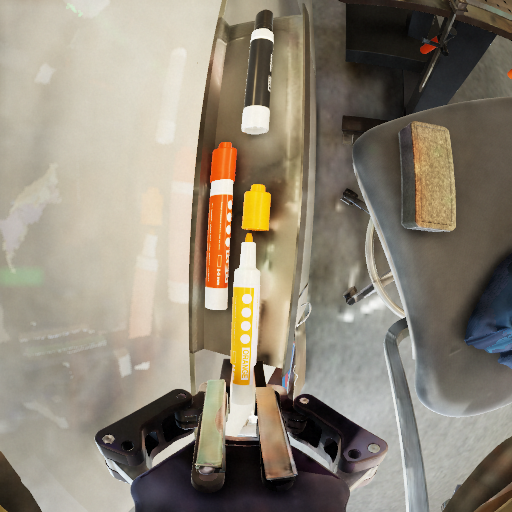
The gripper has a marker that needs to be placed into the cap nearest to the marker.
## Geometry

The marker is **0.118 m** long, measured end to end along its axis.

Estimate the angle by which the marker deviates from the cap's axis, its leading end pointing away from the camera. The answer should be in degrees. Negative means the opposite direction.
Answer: 9
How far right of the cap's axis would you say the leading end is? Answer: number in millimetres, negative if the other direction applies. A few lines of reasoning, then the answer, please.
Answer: Leading end at [249, 233], cap at [255, 229]
Gap along the axis ≈ 3.0 mm
Pushed straight in, it lands at [249, 229]
Its miss has a component of 5.5 px left
Scale that way ≈ 1.5 px/mm
Offset = 5.5 / 1.5 = 3.7 mm
Answer: -3.7
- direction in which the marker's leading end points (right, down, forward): [0.04, -0.99, 0.12]
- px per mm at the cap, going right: 1.5
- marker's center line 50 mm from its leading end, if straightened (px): [244, 307]
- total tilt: 9 deg
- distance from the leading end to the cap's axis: 3.7 mm
